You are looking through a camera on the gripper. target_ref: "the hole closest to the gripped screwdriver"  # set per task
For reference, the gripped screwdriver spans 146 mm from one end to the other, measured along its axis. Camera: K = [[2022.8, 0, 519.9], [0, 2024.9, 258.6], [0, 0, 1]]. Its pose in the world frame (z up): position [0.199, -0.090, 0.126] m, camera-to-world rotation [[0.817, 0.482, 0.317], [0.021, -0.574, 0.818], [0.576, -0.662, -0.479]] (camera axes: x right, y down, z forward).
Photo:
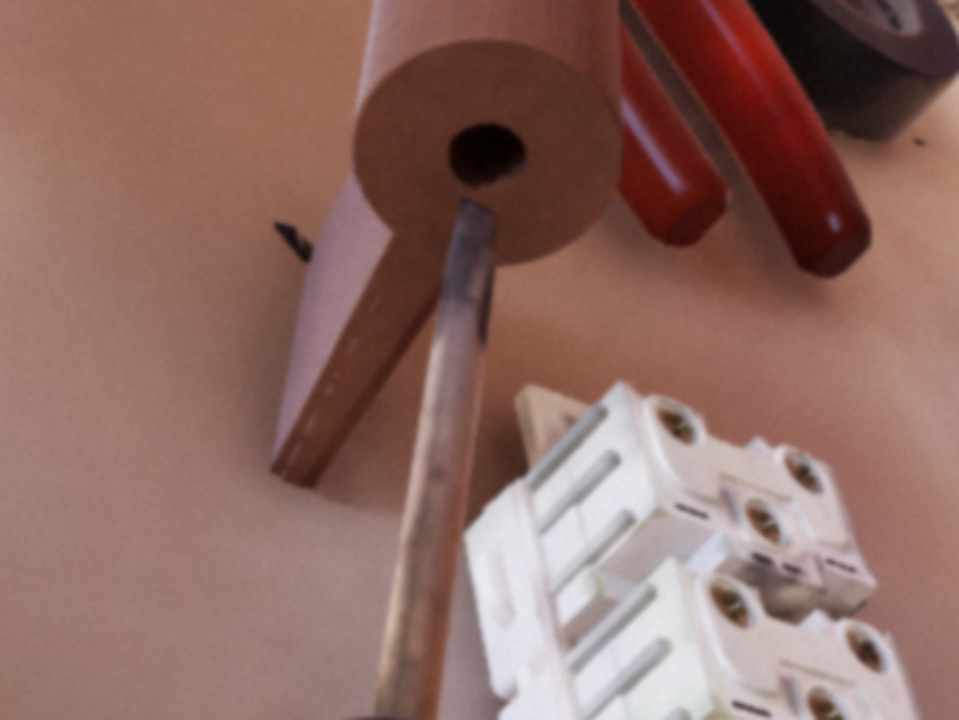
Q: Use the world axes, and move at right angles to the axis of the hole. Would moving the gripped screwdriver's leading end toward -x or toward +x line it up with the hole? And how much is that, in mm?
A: 0.1 mm +x

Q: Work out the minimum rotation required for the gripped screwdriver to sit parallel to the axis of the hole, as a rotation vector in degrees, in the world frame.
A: [-7, 0, -1]

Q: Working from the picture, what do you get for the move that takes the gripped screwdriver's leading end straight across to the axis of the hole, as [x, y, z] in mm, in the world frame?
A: [0.1, 0.0, 0.6]

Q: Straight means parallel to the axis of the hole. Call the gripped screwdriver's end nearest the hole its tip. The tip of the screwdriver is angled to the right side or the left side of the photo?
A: It is angled to the right side.

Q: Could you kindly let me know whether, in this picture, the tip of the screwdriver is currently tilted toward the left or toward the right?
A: The tip is tilted toward the right.

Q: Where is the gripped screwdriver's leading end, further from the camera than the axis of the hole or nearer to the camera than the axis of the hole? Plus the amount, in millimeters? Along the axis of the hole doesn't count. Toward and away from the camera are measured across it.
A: 0.5 mm further

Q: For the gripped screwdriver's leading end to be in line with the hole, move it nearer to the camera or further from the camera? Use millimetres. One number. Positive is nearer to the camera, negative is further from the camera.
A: 0.5

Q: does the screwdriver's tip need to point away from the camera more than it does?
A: yes

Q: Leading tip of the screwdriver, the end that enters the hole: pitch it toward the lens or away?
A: Away

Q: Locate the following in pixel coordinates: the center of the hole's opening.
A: (487, 157)

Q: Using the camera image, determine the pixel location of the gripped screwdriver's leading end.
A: (480, 207)

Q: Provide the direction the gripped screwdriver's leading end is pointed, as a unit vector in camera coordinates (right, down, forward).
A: [0.08, -0.66, 0.75]

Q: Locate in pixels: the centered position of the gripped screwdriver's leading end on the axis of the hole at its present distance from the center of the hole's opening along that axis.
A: (484, 203)

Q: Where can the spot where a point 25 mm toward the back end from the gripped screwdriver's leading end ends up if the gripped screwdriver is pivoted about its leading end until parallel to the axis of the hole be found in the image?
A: (469, 369)

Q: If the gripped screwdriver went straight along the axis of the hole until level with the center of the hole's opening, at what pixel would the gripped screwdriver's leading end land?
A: (483, 161)
